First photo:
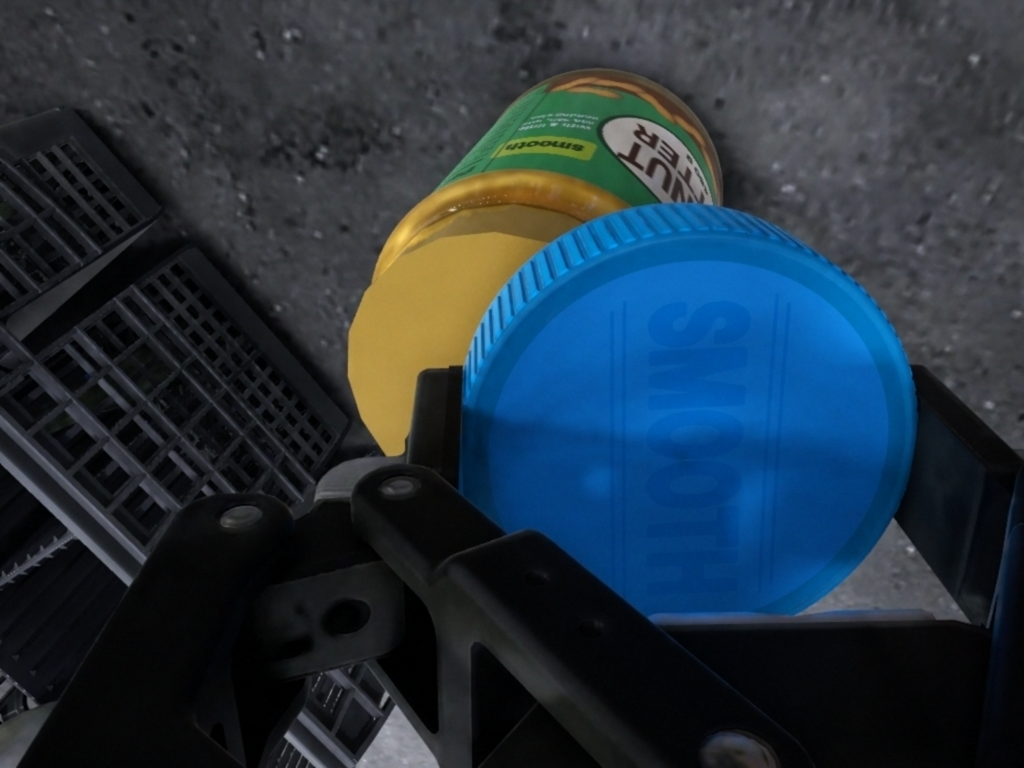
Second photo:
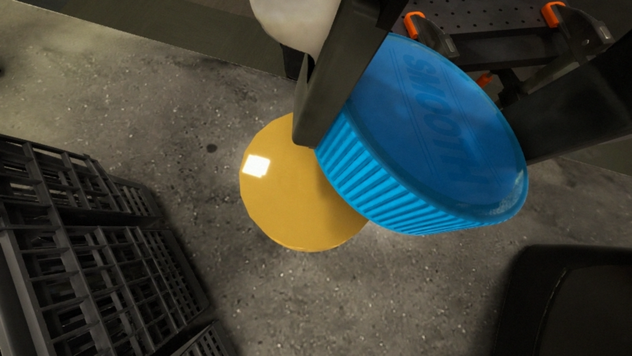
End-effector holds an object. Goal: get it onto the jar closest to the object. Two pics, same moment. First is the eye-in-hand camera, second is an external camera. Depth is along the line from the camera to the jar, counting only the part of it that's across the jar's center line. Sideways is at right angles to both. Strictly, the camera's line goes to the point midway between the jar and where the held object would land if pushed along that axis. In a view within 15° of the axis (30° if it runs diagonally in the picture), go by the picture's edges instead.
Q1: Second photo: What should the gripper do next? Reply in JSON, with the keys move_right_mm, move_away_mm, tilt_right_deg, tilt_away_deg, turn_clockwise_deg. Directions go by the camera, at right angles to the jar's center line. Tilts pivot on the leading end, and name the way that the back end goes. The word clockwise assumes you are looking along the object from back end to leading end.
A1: {"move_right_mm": -23.4, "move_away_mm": -24.6, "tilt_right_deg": -8, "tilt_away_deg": -17, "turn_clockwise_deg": 0}
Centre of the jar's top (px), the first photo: (503,389)
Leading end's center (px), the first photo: (664,407)
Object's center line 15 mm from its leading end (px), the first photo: (681,442)
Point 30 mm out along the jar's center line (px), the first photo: (461,477)
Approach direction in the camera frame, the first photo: [0.24, -0.50, 0.83]
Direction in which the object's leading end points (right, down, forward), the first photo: [-0.03, -0.36, 0.93]
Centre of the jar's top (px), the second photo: (312,172)
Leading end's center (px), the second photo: (393,144)
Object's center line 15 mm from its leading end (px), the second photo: (423,119)
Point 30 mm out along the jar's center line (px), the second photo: (314,144)
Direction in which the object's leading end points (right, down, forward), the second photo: [-0.31, 0.40, 0.86]
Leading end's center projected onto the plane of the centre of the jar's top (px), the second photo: (380,156)
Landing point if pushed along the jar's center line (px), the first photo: (672,367)
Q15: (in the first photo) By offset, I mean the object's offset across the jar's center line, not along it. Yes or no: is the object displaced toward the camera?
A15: Yes
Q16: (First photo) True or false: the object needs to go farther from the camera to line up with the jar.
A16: True
